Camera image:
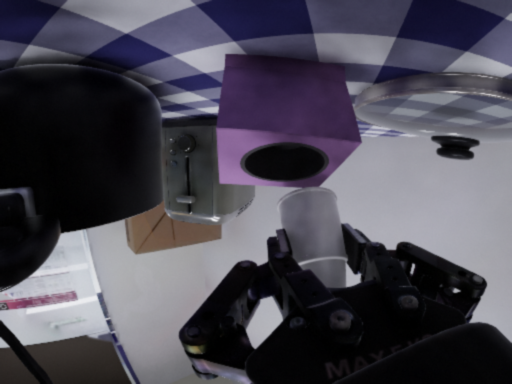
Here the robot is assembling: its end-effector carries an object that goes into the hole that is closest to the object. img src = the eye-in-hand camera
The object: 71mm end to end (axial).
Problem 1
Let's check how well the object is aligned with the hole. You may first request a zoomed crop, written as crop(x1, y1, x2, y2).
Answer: crop(190, 130, 390, 330)
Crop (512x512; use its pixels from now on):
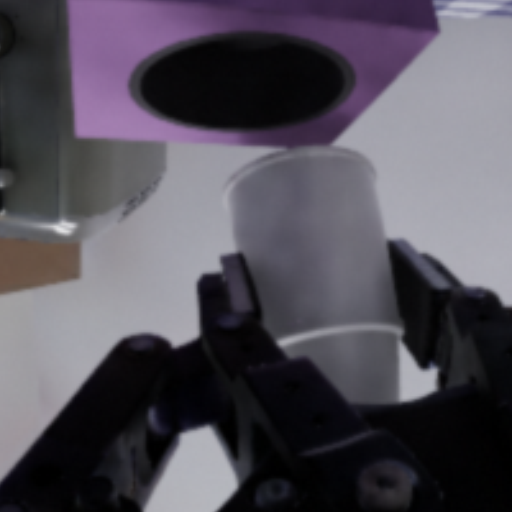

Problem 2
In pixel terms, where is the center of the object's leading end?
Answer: (299, 187)

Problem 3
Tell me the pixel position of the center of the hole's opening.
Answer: (242, 89)

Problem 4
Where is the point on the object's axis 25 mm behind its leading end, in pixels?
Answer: (314, 265)

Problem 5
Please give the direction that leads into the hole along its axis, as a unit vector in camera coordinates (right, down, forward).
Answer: [0.01, -0.94, 0.34]

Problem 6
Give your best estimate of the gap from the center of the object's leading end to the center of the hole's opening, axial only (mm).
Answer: 16.2

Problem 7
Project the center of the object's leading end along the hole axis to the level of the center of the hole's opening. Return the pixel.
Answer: (296, 136)

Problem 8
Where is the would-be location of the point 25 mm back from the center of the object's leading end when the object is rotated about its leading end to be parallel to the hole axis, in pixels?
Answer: (304, 271)

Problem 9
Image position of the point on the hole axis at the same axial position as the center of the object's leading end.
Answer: (245, 149)

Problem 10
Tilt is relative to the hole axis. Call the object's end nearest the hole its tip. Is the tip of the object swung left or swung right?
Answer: It's swung left.

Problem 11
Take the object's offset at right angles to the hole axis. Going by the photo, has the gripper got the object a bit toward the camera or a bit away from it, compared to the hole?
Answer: A bit away from the camera, 33.5 mm.

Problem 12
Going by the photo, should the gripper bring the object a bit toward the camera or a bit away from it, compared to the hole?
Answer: A bit toward the camera, 33.5 mm.

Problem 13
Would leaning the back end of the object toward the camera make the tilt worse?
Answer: Yes

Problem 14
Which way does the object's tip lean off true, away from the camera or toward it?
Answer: Away

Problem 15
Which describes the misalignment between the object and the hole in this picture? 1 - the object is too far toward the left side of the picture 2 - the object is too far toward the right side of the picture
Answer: 2

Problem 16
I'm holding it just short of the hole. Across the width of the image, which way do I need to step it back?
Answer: To the left.
